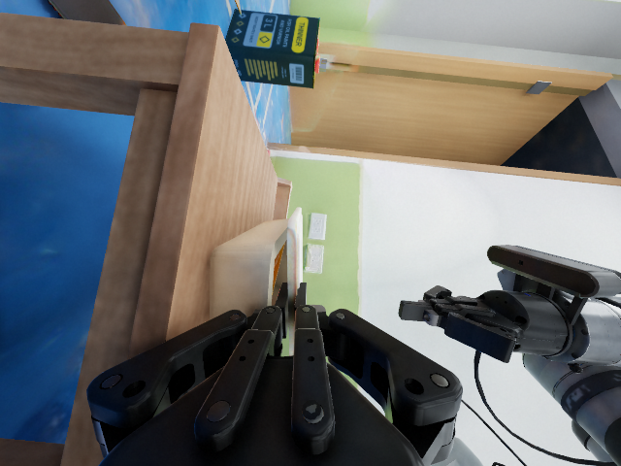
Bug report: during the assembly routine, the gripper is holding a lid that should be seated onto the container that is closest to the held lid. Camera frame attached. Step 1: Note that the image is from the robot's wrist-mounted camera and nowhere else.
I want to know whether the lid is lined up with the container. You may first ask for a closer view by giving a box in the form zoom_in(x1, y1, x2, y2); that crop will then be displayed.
zoom_in(100, 126, 440, 466)
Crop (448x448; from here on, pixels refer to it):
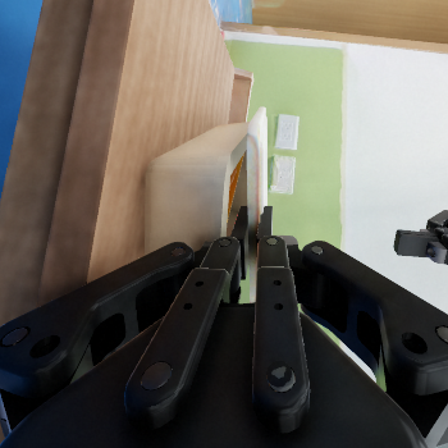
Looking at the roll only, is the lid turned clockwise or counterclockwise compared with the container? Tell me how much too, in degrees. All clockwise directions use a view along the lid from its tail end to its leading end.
1° counterclockwise
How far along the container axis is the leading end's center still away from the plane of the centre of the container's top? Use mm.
9 mm
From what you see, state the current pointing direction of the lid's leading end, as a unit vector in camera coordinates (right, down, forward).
[-1.00, 0.00, -0.03]
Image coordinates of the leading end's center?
(257, 183)
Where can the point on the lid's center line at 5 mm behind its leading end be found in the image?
(263, 183)
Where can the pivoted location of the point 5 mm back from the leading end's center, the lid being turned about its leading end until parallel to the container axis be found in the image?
(263, 184)
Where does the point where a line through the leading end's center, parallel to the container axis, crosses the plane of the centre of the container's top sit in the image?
(246, 182)
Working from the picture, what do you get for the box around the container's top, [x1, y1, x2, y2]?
[211, 119, 258, 371]
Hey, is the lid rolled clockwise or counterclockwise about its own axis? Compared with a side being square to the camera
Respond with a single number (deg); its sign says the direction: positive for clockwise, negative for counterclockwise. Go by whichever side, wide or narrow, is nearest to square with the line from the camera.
-20
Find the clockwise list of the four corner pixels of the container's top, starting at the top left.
(258, 119), (249, 217), (211, 371), (225, 158)
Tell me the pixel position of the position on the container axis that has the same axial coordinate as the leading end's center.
(254, 202)
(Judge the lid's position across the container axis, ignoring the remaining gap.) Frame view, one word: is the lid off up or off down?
up
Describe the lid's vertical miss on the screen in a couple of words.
Too far up
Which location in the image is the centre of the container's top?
(243, 201)
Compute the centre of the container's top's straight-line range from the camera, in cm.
21.6 cm
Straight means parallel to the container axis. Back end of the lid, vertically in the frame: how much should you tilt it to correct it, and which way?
6°, down
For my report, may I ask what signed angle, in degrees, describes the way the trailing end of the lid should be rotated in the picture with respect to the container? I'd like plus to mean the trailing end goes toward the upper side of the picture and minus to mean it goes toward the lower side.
-6°
